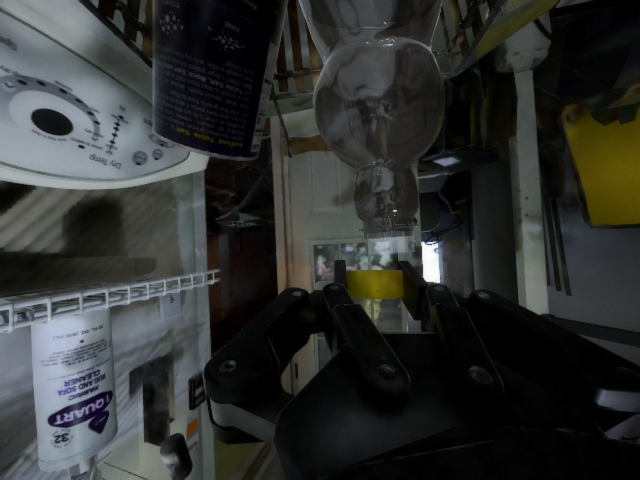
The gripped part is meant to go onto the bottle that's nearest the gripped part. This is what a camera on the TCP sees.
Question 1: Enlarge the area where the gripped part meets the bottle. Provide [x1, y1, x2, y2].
[290, 190, 420, 320]
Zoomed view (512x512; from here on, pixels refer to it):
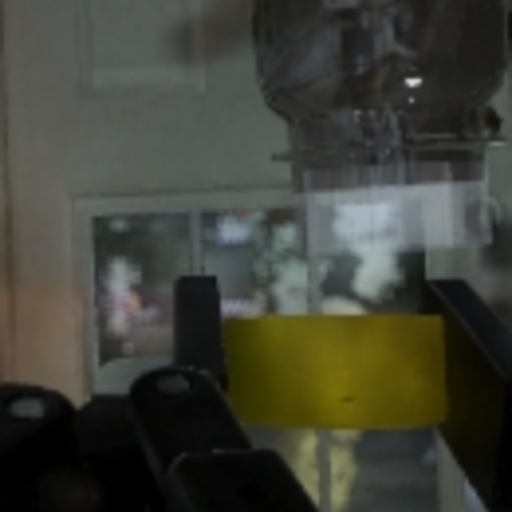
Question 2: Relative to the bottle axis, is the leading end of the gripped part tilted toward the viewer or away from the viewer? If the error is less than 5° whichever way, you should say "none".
Away
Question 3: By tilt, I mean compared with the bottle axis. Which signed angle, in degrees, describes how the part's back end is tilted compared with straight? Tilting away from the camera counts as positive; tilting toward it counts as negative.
-8°
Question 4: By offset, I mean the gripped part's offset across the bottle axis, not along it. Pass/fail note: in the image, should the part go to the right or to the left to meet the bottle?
To the right
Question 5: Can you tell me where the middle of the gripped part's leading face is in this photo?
(330, 318)
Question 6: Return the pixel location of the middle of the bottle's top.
(390, 250)
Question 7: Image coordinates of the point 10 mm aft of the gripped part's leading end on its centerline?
(332, 382)
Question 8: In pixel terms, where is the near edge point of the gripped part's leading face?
(326, 314)
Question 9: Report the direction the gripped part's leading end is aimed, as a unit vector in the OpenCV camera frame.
[0.00, -0.99, 0.16]
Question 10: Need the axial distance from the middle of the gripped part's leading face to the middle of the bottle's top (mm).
10.7
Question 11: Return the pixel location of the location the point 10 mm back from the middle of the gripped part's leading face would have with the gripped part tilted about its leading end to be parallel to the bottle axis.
(333, 381)
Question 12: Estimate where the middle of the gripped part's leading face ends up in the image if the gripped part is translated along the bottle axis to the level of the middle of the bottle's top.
(326, 251)
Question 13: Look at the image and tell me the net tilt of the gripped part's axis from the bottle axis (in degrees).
8
